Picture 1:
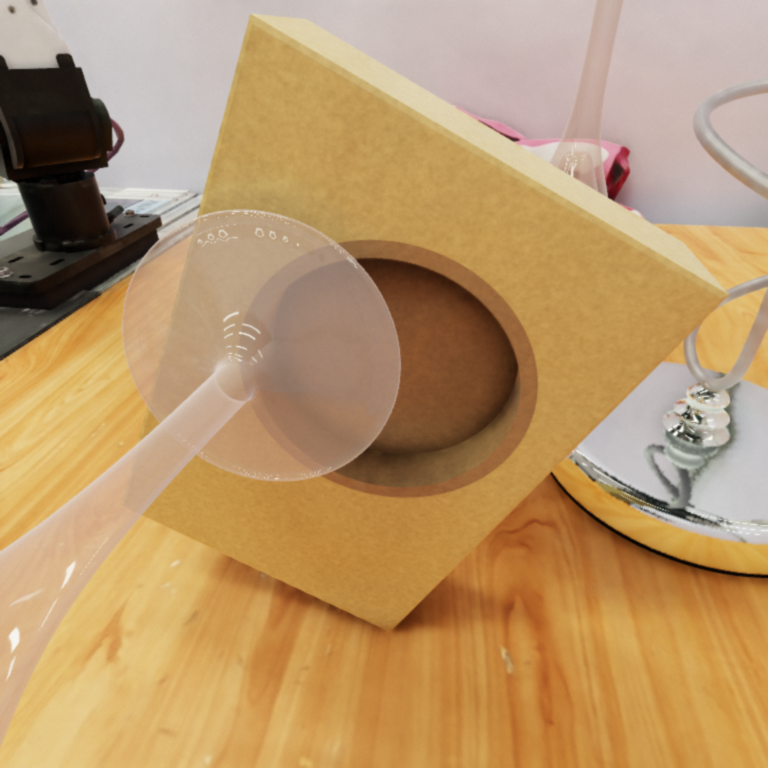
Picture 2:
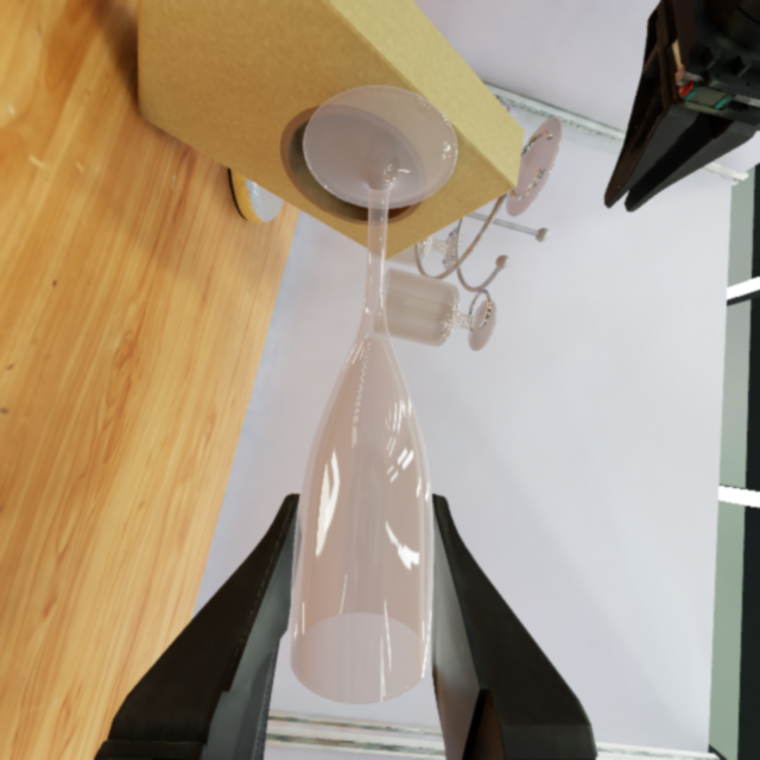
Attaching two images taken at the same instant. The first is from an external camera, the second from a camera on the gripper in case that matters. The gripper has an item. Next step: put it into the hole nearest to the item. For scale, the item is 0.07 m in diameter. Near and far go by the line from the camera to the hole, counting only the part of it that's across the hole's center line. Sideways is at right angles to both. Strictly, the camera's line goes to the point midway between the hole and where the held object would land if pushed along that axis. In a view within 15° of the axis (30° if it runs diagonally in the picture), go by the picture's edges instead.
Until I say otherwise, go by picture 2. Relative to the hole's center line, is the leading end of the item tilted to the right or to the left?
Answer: left
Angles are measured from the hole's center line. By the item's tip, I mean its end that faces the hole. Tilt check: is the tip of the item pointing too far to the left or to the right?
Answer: left
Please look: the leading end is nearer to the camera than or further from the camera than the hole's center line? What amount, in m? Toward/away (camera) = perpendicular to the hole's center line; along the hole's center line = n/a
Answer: nearer, 0.029 m
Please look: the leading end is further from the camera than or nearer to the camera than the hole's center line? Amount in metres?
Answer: nearer, 0.029 m
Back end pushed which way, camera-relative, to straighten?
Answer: Toward the camera.
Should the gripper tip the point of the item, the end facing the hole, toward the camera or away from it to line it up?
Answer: Away from it
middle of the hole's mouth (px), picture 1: [381, 388]
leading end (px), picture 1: [260, 357]
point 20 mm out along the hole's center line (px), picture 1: [365, 434]
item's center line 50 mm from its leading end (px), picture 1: [150, 466]
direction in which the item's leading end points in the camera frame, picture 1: [0.14, -0.40, 0.91]
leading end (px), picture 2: [380, 157]
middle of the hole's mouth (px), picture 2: [354, 177]
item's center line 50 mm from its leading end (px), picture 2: [376, 259]
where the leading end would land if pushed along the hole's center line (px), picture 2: [384, 140]
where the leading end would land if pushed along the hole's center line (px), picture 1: [274, 339]
